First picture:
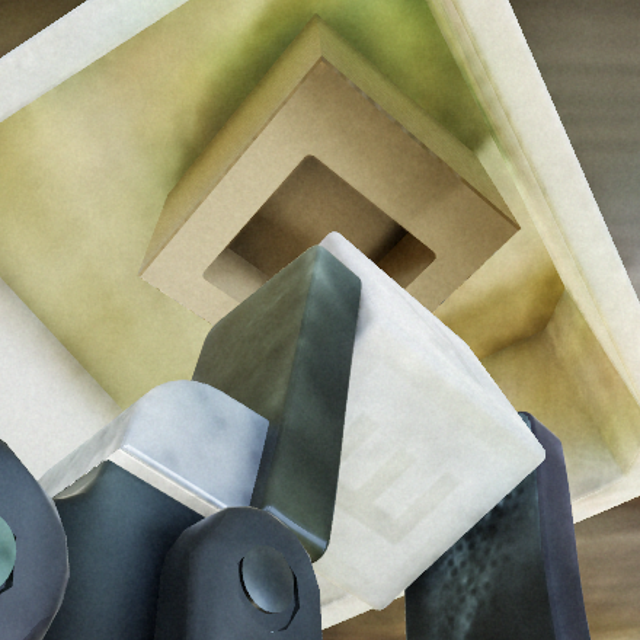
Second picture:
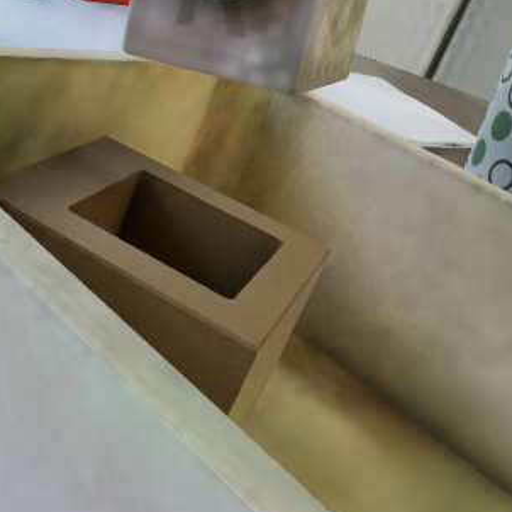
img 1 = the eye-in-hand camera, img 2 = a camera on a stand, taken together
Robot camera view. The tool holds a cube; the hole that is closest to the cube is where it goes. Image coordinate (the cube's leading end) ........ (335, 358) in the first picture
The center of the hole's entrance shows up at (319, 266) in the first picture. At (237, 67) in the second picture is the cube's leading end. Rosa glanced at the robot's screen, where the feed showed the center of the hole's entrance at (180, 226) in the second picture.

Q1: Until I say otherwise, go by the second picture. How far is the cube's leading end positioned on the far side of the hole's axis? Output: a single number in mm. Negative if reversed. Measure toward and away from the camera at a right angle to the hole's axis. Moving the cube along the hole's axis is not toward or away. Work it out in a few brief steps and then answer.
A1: The second picture: leading end at (237, 67), hole at (180, 226)
The first picture: leading end at (335, 358), hole at (319, 266)
Let g be the gap along the axis, d the offset away from the second picture's camera, and s the offset to the right in the second picture
s ≈ -1.0 mm
In the second picture it looks 28.4 mm out along the axis: 0.91 g + 0.41 d = 28.4
In the first picture it looks 1.6 mm across the axis (right is positive): 0.87 d - 0.49 s = 1.6
Solving: g = 30.6 mm, d = 1.3 mm
Final answer: 1.3

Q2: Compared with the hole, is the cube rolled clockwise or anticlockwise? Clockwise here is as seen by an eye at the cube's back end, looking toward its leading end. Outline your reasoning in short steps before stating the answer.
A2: Across its leading end, its midline runs from (159, 48) to (324, 89)
Matched to the hole, that would run from (157, 48) to (326, 88)
So it's rolled about 4° clockwise
Final answer: clockwise

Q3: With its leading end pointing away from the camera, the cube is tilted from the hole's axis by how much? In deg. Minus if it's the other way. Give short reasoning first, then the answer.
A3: If it were straight, the cube would be seen about 78° from end-on
It's seen about 82° from end-on
Its back end leans 82 - 78 = 4° further from the camera, so its leading end points nearer to the camera
Final answer: -4

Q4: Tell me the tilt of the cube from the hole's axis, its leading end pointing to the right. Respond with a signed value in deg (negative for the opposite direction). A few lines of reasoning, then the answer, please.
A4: Leading end at (237, 67)
10 mm back along its center line: (250, 8)
If it were straight, that would be at (259, 11)
The difference has a component of 9.8 px to the left
At about 6.13 px/mm, that's 9.8 / 6.13 = 1.6 mm
Its back end leans asin(1.6 / 10) = 9° that way, so its leading end points to the right
Final answer: 9
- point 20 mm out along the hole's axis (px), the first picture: (323, 323)
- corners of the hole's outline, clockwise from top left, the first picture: (309, 151), (438, 255), (328, 363), (199, 276)
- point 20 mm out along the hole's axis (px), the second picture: (220, 127)
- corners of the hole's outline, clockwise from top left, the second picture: (65, 208), (142, 169), (285, 242), (231, 301)
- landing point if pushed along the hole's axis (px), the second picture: (176, 221)
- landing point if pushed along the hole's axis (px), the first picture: (327, 264)
